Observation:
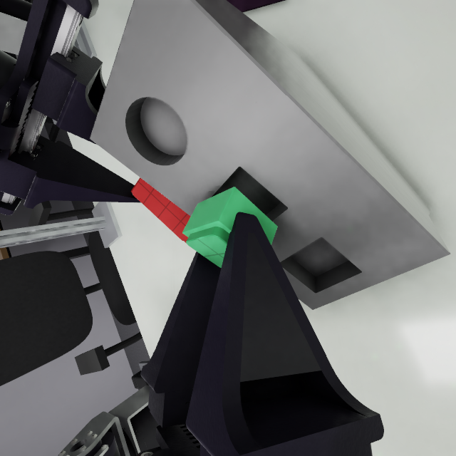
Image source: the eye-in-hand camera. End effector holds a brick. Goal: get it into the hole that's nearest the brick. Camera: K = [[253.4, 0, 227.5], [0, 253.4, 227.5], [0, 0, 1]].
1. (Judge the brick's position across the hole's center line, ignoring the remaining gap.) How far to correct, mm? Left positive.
-2.3 mm

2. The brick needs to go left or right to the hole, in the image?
Right

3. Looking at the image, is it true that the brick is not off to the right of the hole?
Yes

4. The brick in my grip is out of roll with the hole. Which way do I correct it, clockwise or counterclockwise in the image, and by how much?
Counterclockwise, by 11°.

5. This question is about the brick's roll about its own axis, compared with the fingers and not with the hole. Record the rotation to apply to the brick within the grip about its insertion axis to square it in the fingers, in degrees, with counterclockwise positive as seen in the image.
+10°

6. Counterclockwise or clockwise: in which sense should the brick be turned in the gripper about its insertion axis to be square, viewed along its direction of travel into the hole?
Counterclockwise

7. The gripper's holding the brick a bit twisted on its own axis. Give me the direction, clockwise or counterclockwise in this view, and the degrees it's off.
Clockwise, 10°

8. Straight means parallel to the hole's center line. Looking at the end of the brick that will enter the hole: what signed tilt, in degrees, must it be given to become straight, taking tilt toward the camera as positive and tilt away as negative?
-21°
